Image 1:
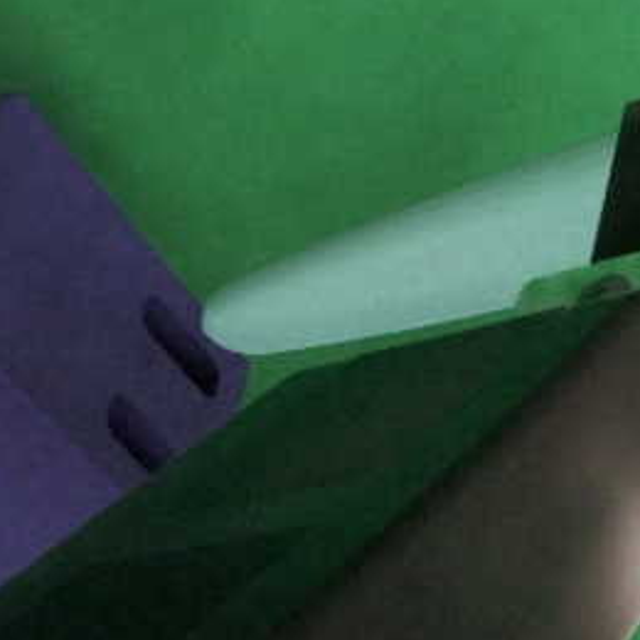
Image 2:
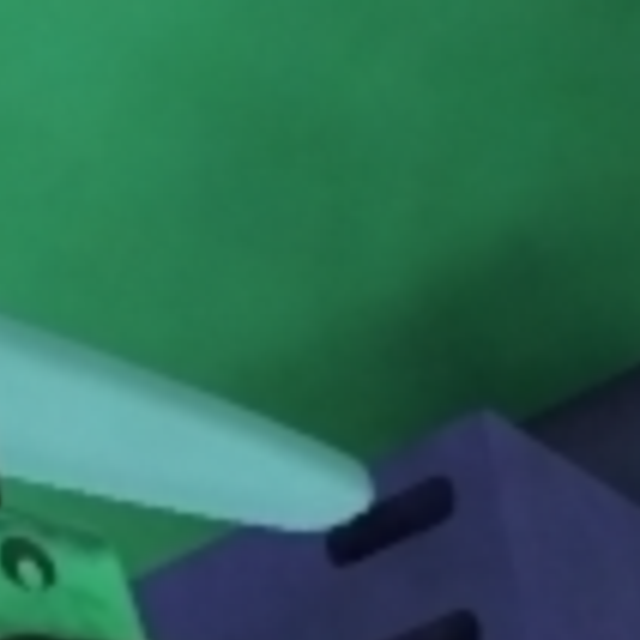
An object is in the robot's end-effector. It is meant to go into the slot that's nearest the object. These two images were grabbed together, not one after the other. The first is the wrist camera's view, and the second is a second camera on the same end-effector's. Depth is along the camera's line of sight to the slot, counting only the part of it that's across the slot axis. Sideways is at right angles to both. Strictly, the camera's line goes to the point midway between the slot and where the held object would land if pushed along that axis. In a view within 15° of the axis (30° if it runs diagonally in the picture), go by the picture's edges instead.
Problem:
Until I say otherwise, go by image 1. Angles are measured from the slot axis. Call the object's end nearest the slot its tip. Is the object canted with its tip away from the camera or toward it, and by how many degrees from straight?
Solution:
Tip away from the camera, 8.6°

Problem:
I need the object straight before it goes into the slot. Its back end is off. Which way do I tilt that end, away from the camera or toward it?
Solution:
Away from the camera.

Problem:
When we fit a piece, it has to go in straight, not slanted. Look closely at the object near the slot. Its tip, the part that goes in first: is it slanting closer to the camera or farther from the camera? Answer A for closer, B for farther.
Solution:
B

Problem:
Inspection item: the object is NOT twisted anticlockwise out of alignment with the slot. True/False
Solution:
False

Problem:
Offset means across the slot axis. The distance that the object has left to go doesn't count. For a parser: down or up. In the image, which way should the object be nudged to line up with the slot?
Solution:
down
